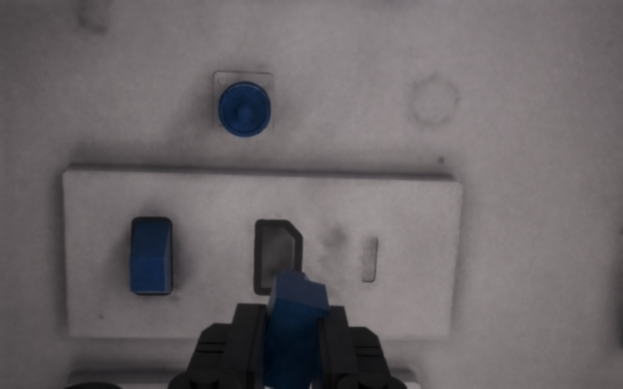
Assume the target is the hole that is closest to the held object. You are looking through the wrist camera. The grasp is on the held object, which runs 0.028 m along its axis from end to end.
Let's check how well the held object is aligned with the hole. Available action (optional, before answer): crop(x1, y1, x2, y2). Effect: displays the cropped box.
crop(210, 209, 390, 389)
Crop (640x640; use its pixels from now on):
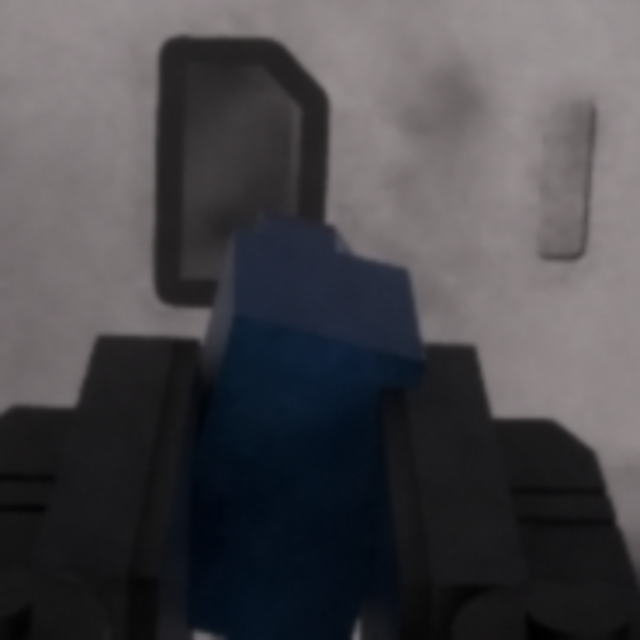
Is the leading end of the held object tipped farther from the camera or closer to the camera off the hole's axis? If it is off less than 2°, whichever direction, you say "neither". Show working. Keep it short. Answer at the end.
Leading end at (287, 333)
20 mm back along its center line: (285, 442)
If it were straight, that would be at (306, 444)
The difference has a component of 5.3 px closer to the camera
At about 14.33 px/mm, that's 5.3 / 14.33 = 0.4 mm
Its back end leans asin(0.4 / 20) = 1° that way, so its leading end points farther from the camera
Answer: neither
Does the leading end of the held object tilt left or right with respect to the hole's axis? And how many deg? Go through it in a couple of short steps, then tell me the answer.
Leading end at (287, 333)
20 mm back along its center line: (285, 442)
If it were straight, that would be at (306, 444)
The difference has a component of 20.1 px left
At about 15.4 px/mm, that's 20.1 / 15.4 = 1.3 mm
Its back end leans asin(1.3 / 20) = 4° that way, so its leading end points right
Answer: 4° right
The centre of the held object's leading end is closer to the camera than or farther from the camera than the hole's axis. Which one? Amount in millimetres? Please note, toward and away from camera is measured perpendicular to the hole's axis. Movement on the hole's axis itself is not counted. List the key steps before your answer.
Leading end at (287, 333), hole at (241, 174)
Gap along the axis ≈ 27.5 mm
Pushed straight in, it lands at (267, 214)
Its miss has a component of 43.9 px farther from the camera
Scale that way ≈ 11.32 px/mm
Offset = 43.9 / 11.32 = 3.9 mm
Answer: 3.9 mm farther
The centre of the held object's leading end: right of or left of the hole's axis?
Right
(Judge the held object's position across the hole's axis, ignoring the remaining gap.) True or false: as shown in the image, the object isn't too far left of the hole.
True
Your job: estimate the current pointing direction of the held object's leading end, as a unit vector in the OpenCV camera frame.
[-0.02, -0.20, 0.98]
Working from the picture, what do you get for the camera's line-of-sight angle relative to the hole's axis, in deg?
17
